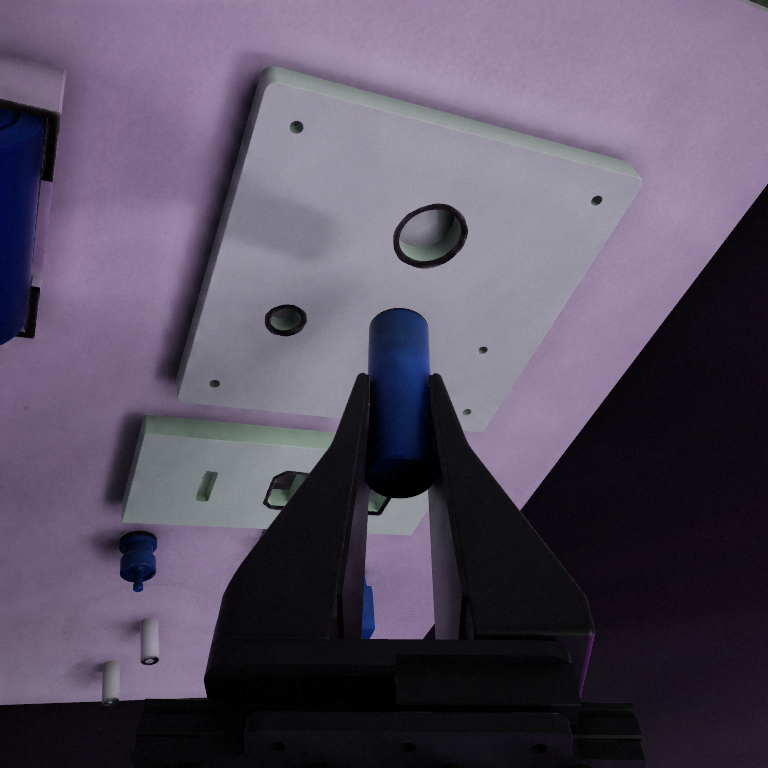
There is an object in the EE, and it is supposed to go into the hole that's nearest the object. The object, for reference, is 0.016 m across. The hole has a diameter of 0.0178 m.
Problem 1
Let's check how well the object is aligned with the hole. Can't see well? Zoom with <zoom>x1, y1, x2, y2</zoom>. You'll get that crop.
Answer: <zoom>110, 100, 580, 570</zoom>
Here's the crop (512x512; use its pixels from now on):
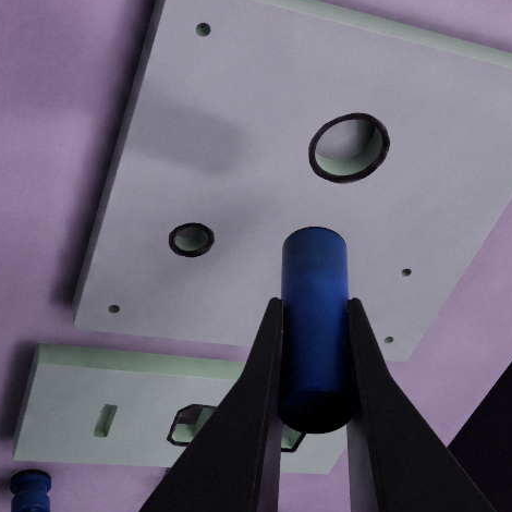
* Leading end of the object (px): (314, 249)
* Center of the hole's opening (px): (349, 149)
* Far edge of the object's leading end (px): (323, 271)
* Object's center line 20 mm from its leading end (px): (314, 308)
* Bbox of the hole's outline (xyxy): [315, 119, 382, 177]
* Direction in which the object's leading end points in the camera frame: [0.01, -0.73, 0.69]
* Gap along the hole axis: 26 mm
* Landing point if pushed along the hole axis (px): (293, 183)
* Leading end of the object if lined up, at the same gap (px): (375, 213)

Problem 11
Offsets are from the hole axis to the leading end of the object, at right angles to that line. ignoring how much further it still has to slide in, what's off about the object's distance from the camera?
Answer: it's too far

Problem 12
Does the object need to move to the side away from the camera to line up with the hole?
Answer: No

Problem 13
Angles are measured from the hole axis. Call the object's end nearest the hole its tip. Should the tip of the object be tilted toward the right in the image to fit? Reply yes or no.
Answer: no

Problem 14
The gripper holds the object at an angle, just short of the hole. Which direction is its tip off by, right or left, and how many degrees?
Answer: Right, 12 degrees
